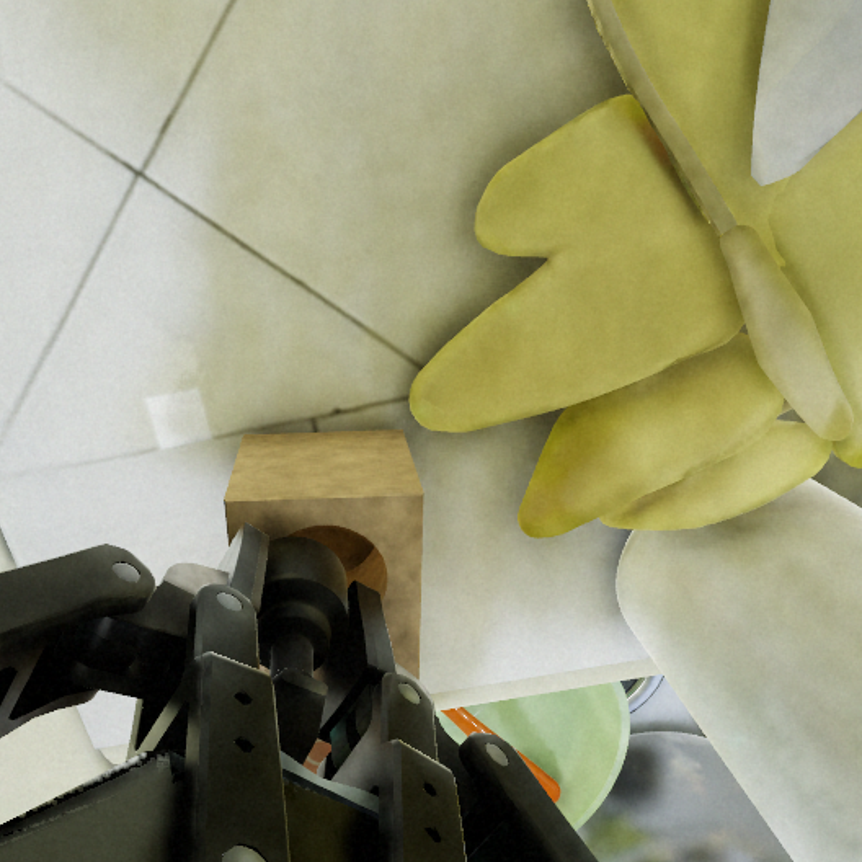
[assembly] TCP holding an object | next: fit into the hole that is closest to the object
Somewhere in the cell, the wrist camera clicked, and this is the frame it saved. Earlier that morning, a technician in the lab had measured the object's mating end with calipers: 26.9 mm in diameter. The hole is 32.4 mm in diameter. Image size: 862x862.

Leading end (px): (294, 582)
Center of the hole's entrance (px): (325, 580)
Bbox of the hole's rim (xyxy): [263, 525, 387, 632]
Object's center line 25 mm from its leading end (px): (290, 635)
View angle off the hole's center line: 30.8 degrees
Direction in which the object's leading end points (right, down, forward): [0.00, -0.35, 0.94]
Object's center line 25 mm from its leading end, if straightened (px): (290, 640)
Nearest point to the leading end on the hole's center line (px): (325, 585)
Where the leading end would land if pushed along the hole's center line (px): (294, 578)
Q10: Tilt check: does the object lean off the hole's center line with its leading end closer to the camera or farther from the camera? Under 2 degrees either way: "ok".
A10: Farther
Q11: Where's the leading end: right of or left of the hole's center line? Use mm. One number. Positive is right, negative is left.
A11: -8
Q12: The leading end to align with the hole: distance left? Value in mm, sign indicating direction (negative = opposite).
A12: -8
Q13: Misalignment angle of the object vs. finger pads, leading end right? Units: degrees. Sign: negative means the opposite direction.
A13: 0.1
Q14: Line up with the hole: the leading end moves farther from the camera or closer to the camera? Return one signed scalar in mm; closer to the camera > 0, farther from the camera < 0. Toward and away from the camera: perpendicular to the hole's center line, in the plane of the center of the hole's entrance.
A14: -1
